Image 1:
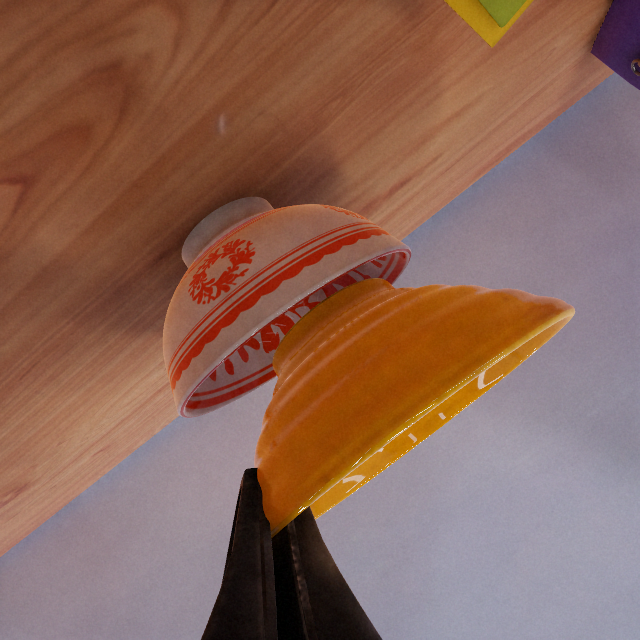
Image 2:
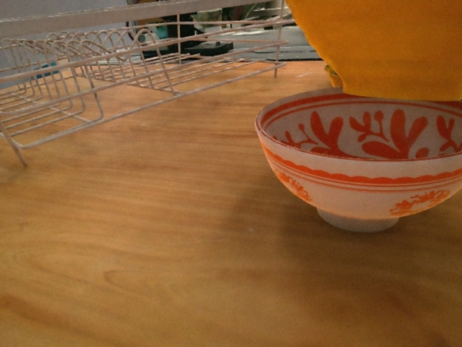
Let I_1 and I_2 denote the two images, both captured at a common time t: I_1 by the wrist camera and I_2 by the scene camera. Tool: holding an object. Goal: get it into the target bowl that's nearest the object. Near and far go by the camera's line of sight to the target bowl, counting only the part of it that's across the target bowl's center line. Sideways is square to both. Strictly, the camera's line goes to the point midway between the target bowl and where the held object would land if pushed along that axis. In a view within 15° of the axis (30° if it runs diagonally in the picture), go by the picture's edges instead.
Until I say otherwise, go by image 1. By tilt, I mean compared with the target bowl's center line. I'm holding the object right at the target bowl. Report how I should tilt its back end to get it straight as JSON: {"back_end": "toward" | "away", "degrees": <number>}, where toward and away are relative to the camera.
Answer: {"back_end": "away", "degrees": 12}

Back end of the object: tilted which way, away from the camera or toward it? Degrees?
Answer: Toward the camera, 12°

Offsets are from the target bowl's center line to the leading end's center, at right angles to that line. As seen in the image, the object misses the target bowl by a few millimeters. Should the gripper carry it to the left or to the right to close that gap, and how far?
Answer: To the left, 12 mm

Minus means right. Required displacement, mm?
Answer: 12 mm

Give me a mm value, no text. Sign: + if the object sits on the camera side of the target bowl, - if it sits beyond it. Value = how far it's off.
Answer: 15

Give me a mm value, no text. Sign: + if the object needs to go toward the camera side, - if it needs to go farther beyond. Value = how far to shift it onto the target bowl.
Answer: -15
